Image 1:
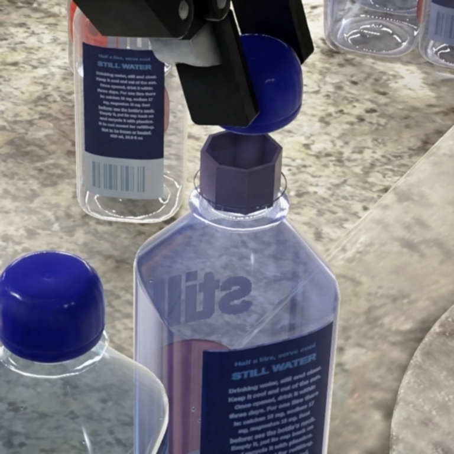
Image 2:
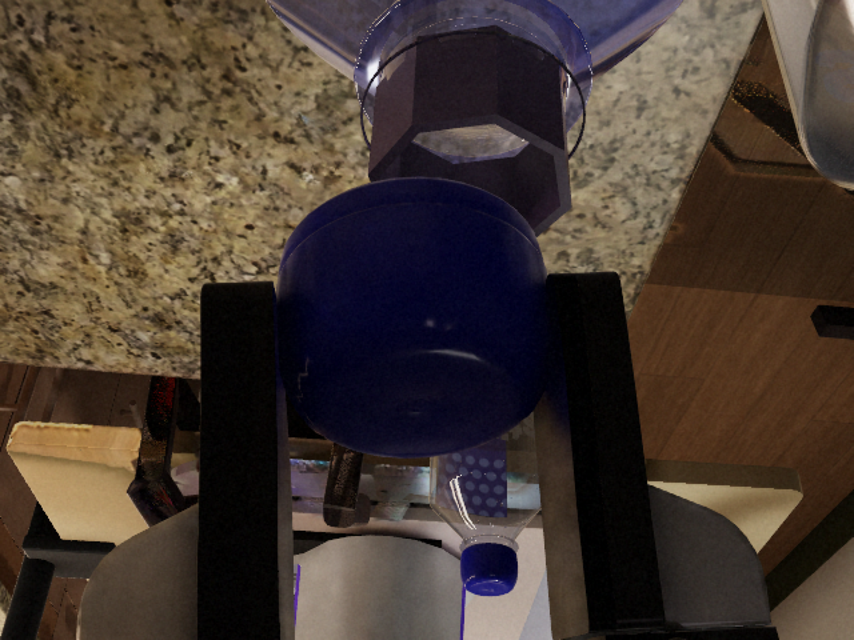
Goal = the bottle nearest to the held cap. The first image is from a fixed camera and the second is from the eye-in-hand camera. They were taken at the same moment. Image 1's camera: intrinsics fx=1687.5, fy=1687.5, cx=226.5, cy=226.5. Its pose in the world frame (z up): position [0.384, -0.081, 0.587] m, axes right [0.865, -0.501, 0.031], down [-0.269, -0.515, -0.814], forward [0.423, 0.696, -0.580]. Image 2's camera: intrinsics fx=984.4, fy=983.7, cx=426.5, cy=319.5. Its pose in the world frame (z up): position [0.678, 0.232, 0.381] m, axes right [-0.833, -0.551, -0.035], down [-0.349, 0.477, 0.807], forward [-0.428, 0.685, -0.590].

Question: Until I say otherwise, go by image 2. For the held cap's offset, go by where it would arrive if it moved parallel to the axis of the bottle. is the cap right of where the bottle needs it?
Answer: no

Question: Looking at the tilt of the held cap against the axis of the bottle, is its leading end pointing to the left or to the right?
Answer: Left

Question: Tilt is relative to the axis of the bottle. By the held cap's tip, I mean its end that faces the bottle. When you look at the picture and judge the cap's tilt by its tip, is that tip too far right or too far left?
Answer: The tip is too far left.

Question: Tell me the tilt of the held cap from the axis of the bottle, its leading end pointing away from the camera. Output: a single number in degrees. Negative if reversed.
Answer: -0.6

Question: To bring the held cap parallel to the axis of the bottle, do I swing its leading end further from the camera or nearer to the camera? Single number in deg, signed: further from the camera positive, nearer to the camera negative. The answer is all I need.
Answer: 0.6
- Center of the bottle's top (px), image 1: (241, 149)
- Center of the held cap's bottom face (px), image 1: (253, 107)
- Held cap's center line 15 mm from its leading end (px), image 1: (252, 69)
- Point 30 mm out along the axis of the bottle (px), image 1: (245, 68)
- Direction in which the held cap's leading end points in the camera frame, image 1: [0.02, 0.76, 0.65]
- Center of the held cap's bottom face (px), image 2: (410, 260)
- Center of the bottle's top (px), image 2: (471, 191)
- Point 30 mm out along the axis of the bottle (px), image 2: (469, 390)
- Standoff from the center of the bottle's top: 12 mm
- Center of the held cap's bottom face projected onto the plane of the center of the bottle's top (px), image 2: (414, 189)
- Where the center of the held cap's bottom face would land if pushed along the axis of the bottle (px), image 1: (251, 138)

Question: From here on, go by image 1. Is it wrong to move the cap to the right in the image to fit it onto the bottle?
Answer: Yes

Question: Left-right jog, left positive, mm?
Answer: 3 mm
